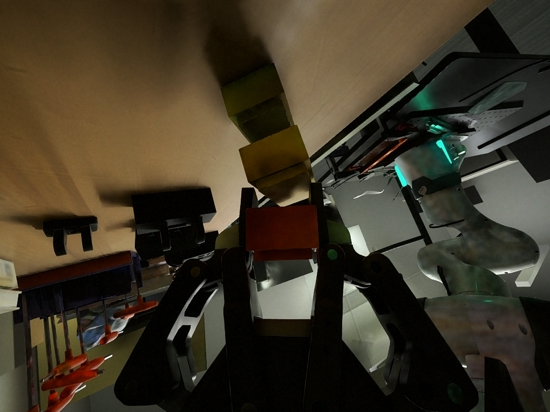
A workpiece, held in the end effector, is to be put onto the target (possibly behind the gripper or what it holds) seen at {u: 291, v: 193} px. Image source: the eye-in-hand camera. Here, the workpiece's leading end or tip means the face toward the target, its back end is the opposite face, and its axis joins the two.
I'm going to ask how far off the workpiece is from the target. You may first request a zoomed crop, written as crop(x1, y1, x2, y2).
crop(180, 170, 340, 330)
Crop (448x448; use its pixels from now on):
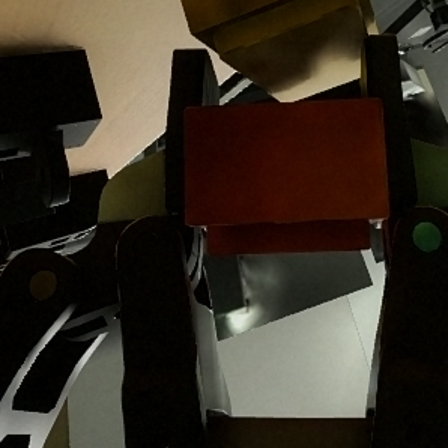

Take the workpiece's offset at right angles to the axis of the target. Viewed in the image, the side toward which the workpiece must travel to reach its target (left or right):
Right

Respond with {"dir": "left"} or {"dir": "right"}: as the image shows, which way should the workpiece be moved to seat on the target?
{"dir": "right"}

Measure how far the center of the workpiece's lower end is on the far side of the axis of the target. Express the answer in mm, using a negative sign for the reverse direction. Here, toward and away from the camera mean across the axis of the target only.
-3

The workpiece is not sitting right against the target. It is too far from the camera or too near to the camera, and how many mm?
Too near to the camera, by 3 mm.

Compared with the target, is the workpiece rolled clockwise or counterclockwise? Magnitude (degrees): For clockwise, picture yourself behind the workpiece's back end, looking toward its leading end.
11° clockwise

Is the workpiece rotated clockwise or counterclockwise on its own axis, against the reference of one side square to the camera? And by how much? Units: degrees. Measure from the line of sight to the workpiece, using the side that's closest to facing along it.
1° counterclockwise

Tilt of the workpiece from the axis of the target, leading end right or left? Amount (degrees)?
15° right

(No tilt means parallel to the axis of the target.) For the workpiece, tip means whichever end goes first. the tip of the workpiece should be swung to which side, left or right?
left

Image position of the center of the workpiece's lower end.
(288, 134)

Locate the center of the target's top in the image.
(313, 65)

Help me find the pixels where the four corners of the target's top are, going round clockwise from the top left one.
(213, 58), (360, 2), (380, 70), (283, 105)

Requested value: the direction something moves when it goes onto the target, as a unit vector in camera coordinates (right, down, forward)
[-0.30, -0.93, 0.22]

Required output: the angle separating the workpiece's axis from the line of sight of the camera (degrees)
80

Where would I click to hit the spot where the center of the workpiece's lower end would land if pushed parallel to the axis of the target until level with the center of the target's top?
(269, 77)

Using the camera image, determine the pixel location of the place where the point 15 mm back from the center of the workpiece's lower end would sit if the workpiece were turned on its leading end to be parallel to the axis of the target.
(310, 203)
